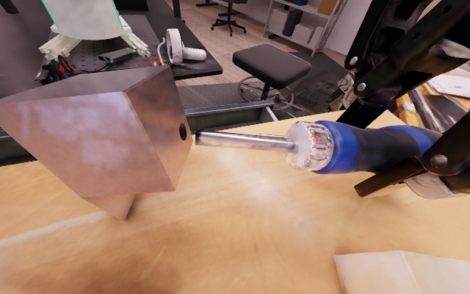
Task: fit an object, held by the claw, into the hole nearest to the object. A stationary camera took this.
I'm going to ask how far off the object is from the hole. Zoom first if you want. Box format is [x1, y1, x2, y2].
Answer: [160, 80, 260, 180]
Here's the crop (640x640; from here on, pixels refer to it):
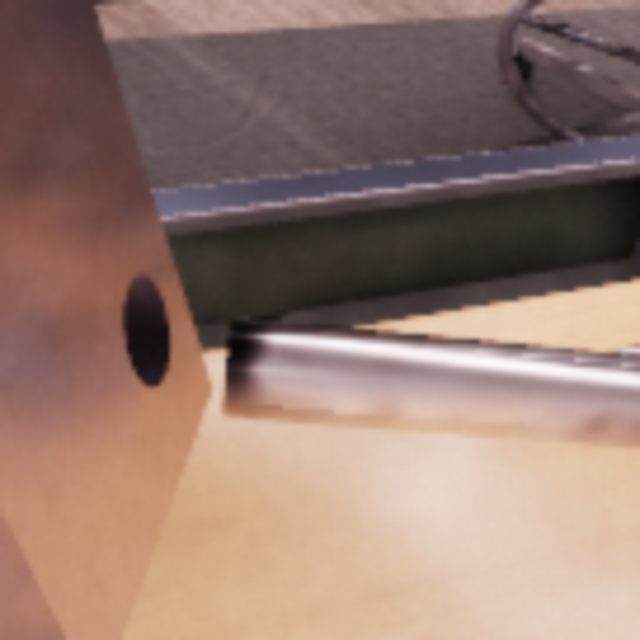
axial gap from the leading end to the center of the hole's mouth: 6 mm
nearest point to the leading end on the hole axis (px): [219, 325]
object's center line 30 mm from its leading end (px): [589, 396]
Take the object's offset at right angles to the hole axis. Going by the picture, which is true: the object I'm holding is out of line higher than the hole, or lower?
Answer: lower
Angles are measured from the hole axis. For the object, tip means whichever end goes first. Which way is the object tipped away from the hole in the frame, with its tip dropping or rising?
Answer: rising
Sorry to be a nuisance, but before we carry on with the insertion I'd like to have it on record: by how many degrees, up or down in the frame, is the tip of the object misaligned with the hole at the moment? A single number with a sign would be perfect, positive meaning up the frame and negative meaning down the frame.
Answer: +10°
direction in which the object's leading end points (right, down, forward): [-0.97, -0.07, -0.24]
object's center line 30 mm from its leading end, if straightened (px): [612, 336]
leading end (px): [225, 367]
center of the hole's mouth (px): [148, 331]
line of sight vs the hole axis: 69°
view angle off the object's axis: 90°
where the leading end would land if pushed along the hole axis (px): [154, 373]
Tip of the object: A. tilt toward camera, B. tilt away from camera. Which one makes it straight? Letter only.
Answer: B
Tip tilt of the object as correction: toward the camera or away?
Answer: As correction, the tip should be tilted 16° away from the camera.
